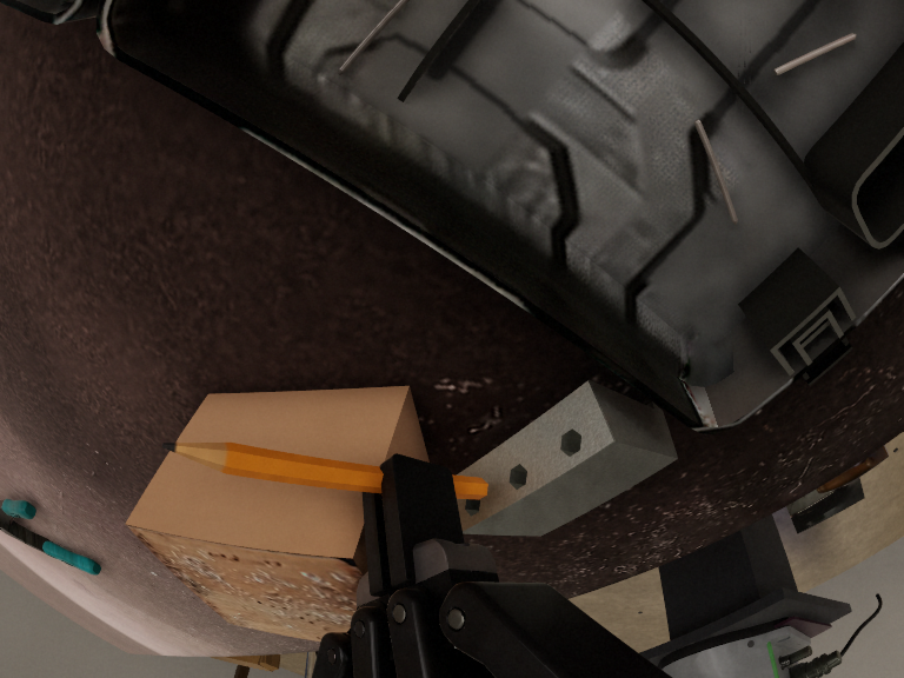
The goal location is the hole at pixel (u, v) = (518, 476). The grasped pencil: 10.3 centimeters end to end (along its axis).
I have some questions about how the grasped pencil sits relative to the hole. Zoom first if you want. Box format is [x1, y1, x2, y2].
[430, 440, 550, 560]
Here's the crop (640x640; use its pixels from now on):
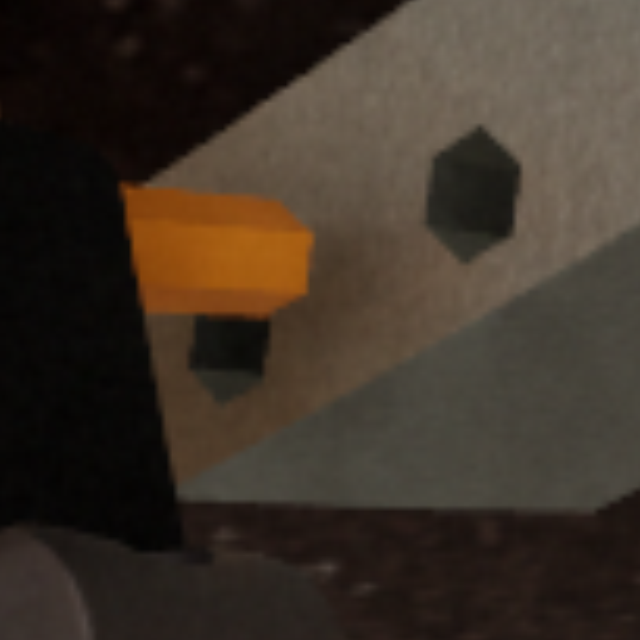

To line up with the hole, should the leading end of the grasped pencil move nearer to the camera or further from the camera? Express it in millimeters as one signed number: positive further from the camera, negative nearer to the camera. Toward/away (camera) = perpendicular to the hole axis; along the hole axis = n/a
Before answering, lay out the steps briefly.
Leading end at [270, 258], hole at [471, 195]
Gap along the axis ≈ 7.1 mm
Pushed straight in, it lands at [347, 268]
Its miss has a component of 111.4 px further from the camera
Scale that way ≈ 11.02 px/mm
Offset = 111.4 / 11.02 = 10.1 mm
Final answer: -10.1

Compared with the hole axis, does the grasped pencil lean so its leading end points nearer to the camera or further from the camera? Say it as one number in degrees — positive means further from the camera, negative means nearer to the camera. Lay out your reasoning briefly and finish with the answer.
If it were straight, the grasped pencil would be seen about 47° from end-on
It's seen about 43° from end-on
Its back end leans 47 - 43 = 4° nearer to the camera, so its leading end points further from the camera
Final answer: 4

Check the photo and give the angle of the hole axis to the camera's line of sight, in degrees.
42

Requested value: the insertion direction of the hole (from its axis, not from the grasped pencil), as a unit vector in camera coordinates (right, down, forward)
[0.76, 0.31, 0.57]

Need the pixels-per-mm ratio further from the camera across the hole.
11.5

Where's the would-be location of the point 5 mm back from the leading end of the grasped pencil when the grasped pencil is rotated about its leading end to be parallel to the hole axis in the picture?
[213, 250]

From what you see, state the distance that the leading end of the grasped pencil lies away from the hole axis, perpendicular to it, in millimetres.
11.7
